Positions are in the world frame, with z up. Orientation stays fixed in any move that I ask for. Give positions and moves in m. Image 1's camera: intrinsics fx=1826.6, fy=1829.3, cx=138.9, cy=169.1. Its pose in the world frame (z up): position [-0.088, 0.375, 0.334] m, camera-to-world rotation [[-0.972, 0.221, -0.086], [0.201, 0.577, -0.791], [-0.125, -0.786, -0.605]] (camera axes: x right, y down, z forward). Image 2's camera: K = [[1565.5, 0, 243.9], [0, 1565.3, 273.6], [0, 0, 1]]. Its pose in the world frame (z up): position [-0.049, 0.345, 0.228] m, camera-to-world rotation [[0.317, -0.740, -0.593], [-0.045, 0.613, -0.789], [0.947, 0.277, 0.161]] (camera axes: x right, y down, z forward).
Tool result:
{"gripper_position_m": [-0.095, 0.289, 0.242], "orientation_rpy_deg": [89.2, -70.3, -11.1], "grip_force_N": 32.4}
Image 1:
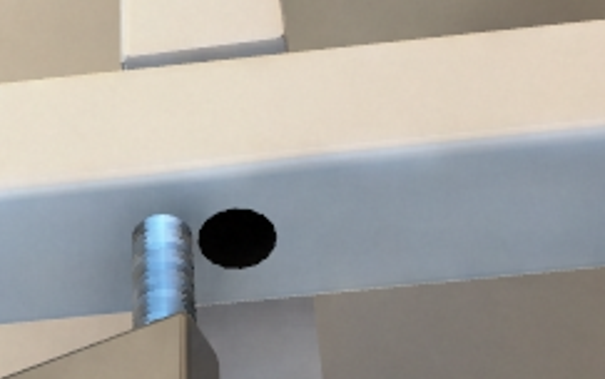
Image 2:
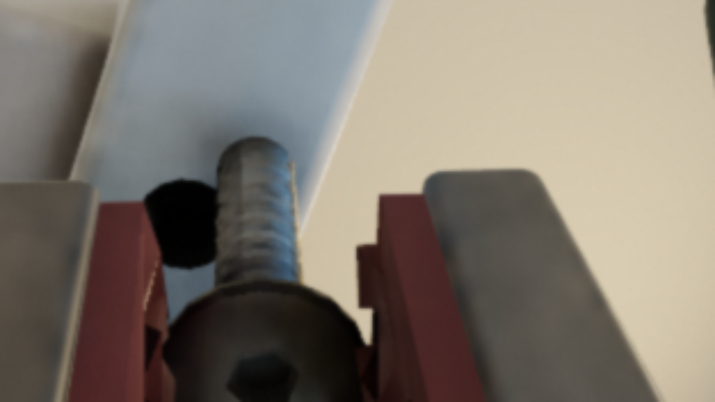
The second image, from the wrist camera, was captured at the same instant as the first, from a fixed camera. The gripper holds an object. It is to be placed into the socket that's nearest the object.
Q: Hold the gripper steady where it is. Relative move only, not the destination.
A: [0.000, 0.000, 0.000]
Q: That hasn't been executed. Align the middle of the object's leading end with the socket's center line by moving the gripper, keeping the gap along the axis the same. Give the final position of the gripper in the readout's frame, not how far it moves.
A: [-0.101, 0.290, 0.239]
